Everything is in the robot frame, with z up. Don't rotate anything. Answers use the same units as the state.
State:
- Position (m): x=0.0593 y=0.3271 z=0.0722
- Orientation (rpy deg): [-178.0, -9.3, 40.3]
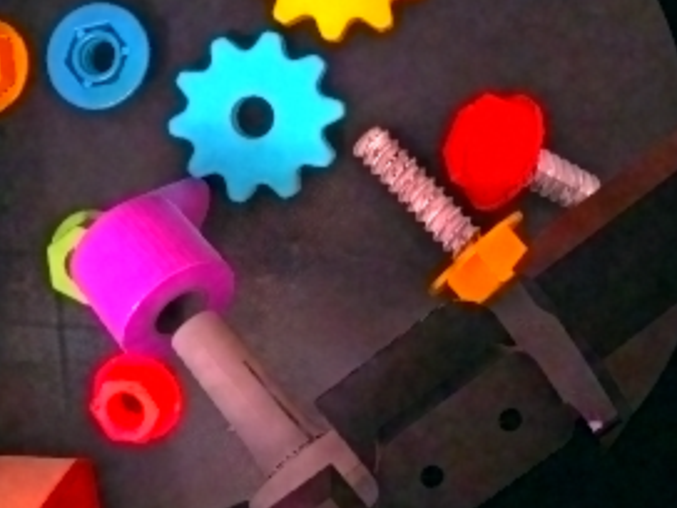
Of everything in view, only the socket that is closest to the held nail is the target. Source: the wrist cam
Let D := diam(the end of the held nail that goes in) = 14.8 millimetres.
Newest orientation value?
[-178.0, -9.3, 40.3]

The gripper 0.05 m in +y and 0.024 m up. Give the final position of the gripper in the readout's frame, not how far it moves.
x=0.0593 y=0.3771 z=0.0962
